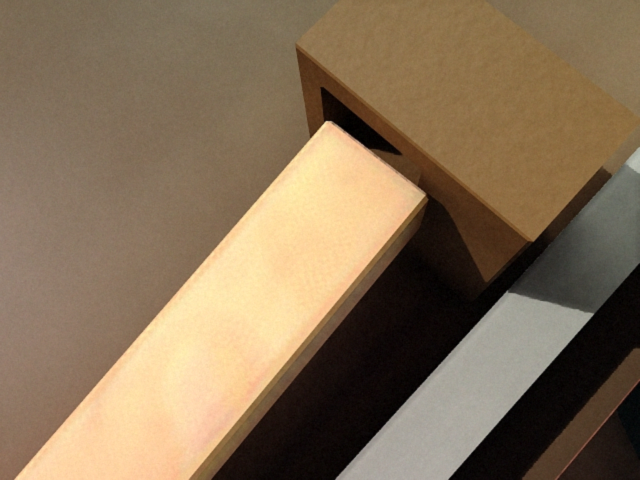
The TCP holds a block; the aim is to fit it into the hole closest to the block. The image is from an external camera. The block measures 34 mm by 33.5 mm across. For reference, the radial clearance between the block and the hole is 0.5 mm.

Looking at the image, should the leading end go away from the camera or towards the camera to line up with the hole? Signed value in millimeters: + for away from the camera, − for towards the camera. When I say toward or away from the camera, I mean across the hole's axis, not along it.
-0.8
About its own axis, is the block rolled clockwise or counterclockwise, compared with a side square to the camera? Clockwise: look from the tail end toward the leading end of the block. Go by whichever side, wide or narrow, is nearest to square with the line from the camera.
Counterclockwise
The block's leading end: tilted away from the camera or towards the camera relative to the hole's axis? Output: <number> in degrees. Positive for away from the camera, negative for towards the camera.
-1.6
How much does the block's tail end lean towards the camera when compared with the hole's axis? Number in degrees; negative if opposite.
-1.6
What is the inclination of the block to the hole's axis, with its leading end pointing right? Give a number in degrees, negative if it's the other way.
-3.6
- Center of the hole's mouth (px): (368, 152)
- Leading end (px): (377, 175)
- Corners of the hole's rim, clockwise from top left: (320, 84), (421, 170), (410, 210), (325, 137)
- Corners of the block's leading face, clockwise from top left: (327, 116), (431, 195), (420, 226), (334, 159)
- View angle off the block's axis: 76.2°
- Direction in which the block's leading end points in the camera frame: [0.64, -0.76, 0.12]
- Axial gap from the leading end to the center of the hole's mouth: 2.8 mm
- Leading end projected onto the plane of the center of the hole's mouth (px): (384, 168)
